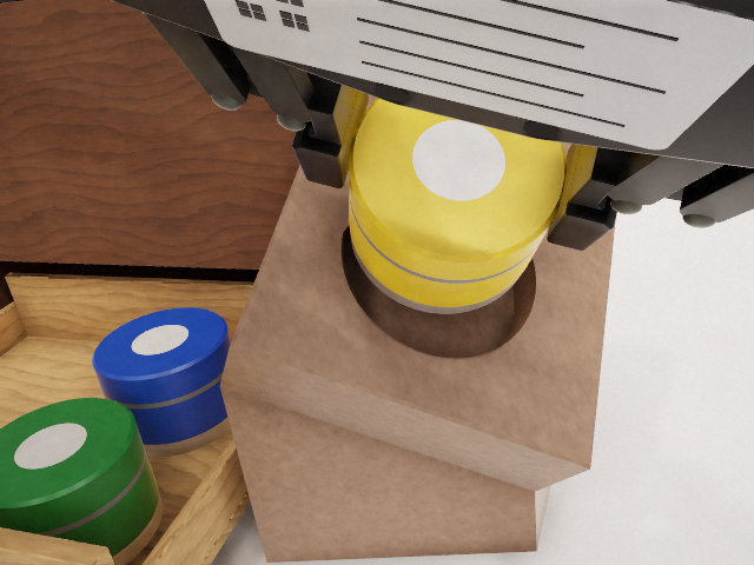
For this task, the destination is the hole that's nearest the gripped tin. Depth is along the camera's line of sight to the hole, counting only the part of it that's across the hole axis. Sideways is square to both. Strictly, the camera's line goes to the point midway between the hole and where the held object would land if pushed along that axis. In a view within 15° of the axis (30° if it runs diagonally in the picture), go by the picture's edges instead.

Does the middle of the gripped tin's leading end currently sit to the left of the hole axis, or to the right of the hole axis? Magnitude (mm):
4 mm left
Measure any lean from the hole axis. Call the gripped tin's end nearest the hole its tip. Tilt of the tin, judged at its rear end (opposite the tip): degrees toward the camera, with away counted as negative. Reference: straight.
11°
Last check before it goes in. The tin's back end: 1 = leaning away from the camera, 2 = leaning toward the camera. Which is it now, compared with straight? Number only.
2
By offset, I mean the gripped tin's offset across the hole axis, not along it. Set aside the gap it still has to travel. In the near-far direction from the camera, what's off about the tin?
It's too far from the camera.
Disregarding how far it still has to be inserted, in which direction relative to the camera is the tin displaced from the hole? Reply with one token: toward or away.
away
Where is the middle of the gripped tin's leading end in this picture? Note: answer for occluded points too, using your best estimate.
[441, 228]
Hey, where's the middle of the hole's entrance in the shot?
[441, 261]
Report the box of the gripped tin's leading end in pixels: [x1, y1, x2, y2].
[350, 150, 531, 314]
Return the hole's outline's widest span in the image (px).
206
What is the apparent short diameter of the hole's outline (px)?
169
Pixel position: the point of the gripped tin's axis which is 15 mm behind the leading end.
[450, 193]
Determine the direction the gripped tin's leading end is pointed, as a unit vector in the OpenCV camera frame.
[-0.03, 0.37, 0.93]
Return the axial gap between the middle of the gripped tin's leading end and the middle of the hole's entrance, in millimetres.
7
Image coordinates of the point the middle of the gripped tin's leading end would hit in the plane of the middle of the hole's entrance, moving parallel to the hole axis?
[430, 244]
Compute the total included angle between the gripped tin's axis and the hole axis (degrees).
14
